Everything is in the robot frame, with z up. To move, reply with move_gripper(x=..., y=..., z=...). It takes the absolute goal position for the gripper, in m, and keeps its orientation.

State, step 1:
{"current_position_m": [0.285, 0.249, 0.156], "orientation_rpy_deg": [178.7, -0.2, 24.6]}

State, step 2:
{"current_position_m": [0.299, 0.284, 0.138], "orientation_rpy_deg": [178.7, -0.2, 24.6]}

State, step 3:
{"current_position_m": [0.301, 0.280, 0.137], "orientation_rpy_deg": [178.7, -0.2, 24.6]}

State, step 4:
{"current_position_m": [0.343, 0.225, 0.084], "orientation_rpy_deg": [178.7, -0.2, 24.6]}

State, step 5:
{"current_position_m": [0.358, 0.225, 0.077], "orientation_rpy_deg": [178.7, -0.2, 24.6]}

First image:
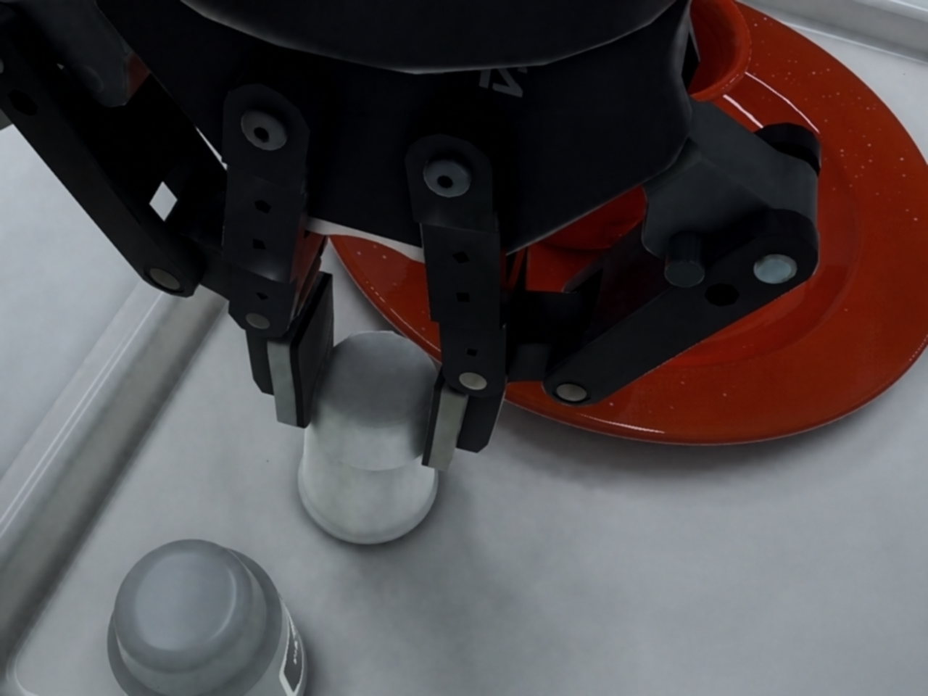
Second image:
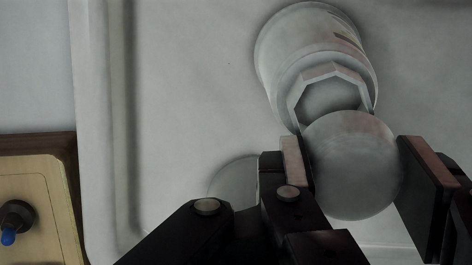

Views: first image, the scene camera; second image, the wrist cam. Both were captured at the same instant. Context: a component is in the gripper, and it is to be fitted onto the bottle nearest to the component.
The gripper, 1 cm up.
move_gripper(x=0.358, y=0.225, z=0.087)

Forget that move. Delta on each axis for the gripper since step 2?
[0.059, -0.059, -0.061]

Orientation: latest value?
[178.7, -0.2, 24.6]
